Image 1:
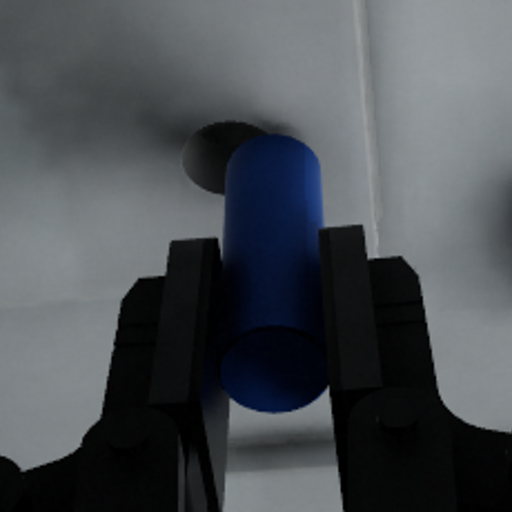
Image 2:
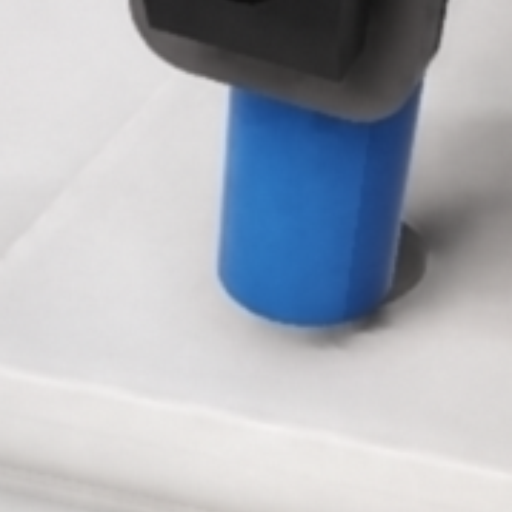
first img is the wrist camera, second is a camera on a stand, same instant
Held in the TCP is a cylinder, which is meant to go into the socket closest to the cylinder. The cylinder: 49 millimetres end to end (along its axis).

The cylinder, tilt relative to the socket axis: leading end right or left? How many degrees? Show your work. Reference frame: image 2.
Leading end at (305, 271)
10 mm back along its center line: (315, 186)
If it were straight, that would be at (300, 182)
The difference has a component of 14.3 px right
At about 11.39 px/mm, that's 14.3 / 11.39 = 1.3 mm
Its back end leans asin(1.3 / 10) = 7° that way, so its leading end points left
So: Left, 7°
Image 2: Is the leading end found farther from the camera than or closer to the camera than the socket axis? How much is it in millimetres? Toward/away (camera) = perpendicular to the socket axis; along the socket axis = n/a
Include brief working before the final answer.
Image 2: leading end at (305, 271), socket at (341, 257)
Image 1: leading end at (273, 172), socket at (230, 159)
Let g be the gap along the axis, d the offset away from image 2's camera, and s the offset to the right in image 2
s ≈ -3.5 mm
In image 2 it looks -1.2 mm out along the axis: 0.8 g + 0.6 d + 0.01 s = -1.2
In image 1 it looks 7.3 mm across the axis (right is positive): -0.87 d - 0.5 s = 7.3
Solving: g = 3.3 mm, d = -6.4 mm
So: Closer, 6.4 mm
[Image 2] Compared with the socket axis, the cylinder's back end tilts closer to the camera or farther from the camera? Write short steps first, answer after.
If it were straight, the cylinder would be seen about 53° from end-on
It's seen about 50° from end-on
Its back end leans 53 - 50 = 3° closer to the camera, so its leading end points farther from the camera
So: Closer
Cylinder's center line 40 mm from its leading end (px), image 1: (274, 328)
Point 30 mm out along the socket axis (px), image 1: (228, 288)
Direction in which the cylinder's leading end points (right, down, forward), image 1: [0.01, -0.51, 0.86]
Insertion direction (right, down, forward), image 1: [0.00, -0.62, 0.79]
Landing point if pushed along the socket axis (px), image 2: (306, 300)
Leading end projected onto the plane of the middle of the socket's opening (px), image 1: (273, 159)
